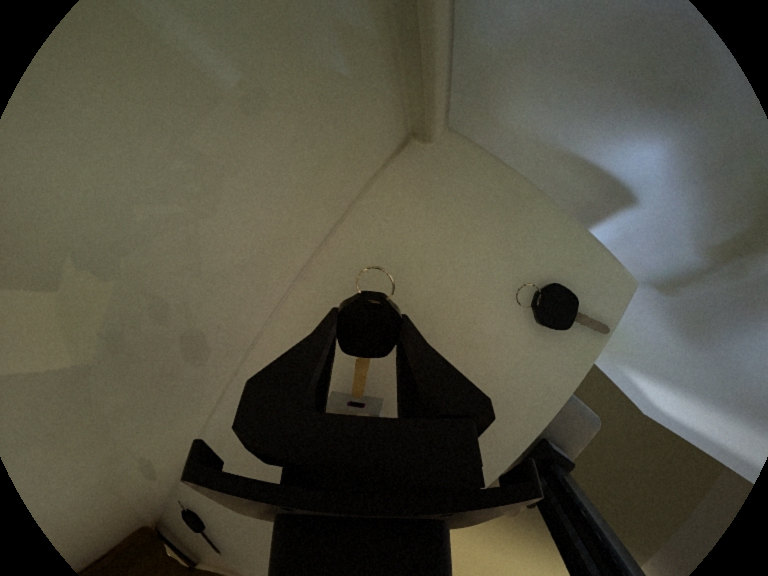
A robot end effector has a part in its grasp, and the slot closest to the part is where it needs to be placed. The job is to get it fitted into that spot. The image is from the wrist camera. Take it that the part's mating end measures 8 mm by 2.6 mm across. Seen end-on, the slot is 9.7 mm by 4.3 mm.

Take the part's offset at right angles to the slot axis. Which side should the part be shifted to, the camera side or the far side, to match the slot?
The far side, 2.4 mm.
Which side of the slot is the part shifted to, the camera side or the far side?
The camera side, 2.4 mm.
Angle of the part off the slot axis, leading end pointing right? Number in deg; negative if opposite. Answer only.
-6.8
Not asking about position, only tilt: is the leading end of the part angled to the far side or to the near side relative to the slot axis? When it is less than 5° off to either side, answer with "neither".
Far side
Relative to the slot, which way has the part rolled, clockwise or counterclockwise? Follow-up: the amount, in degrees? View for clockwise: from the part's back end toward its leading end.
Hard to tell from this view: probably between 1.0° counterclockwise and 33.0° counterclockwise. I'd look again from closer, or from another side.
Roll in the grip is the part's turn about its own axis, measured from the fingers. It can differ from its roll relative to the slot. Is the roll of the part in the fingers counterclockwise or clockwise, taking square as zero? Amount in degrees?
Unclear from this view: somewhere between 4.0° clockwise and 27.0° counterclockwise. A closer look or another angle would help.
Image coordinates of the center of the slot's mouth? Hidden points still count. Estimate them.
(356,404)
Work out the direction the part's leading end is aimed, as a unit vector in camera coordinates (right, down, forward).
[-0.16, 0.87, 0.46]
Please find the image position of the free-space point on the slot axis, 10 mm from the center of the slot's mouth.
(355,392)
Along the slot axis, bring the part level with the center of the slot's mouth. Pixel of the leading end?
(357,406)
